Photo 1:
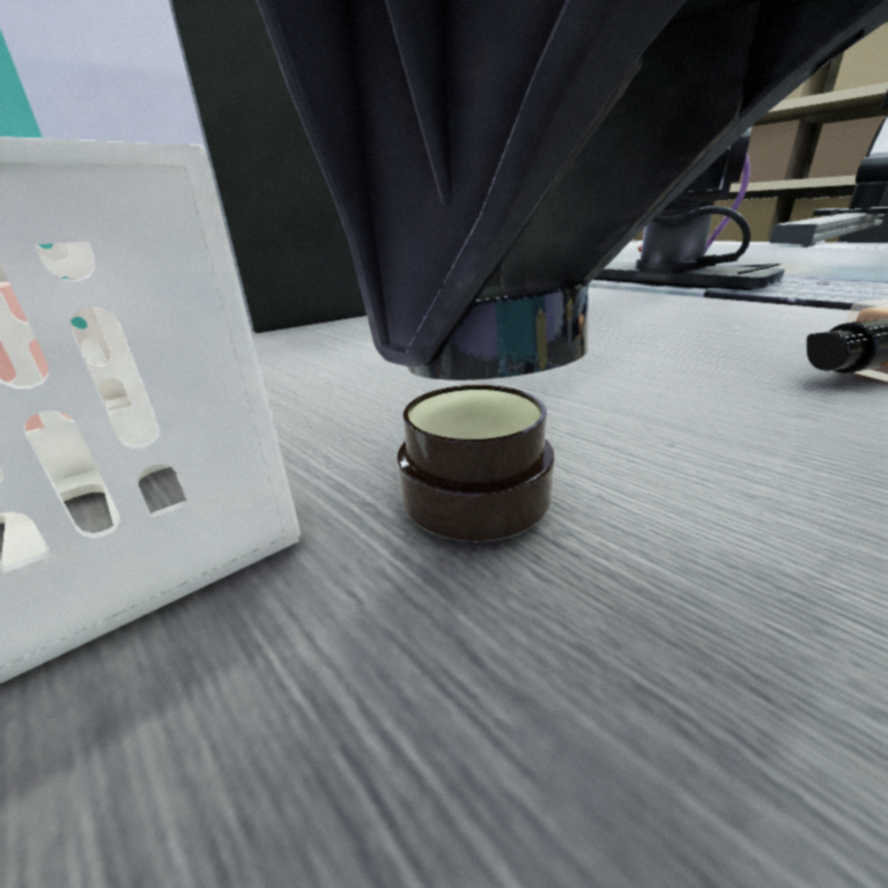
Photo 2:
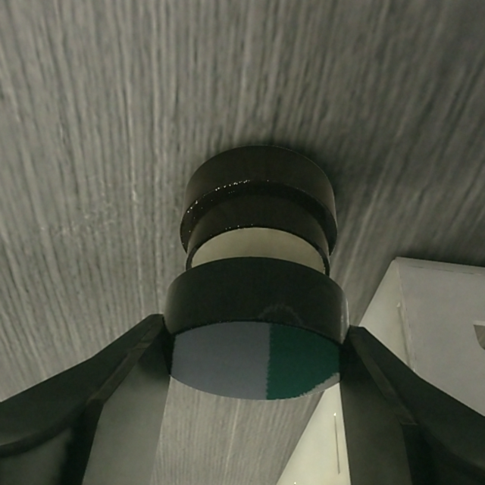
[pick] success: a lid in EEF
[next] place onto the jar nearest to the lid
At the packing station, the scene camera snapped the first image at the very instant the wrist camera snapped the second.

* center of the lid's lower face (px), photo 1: [495, 356]
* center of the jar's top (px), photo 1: [473, 408]
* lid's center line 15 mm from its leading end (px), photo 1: [490, 294]
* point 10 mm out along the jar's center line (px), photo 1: [473, 374]
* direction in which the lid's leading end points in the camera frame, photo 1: [0.12, 0.92, 0.38]
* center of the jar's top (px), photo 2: [257, 274]
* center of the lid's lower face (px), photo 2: [256, 306]
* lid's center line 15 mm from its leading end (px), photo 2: [253, 363]
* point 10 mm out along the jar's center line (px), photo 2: [256, 303]
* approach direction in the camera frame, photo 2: [0.03, -0.74, 0.67]
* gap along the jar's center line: 16 mm
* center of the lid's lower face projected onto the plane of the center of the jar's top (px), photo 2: [257, 257]
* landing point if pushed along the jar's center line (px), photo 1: [494, 414]
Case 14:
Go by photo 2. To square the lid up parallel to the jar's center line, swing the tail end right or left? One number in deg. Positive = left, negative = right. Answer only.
-1.1
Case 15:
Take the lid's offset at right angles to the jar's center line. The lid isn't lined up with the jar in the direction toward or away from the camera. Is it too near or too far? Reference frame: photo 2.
Too near
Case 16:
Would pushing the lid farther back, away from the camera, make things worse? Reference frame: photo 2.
No
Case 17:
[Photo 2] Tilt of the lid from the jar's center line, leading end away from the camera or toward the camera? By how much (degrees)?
toward, 6.8°
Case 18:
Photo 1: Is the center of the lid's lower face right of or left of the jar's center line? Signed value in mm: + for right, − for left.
+6
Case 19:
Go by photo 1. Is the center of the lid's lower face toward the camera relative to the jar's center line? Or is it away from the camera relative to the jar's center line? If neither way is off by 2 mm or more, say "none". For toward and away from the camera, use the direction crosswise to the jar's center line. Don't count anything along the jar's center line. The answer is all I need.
toward
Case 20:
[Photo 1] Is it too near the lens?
Yes
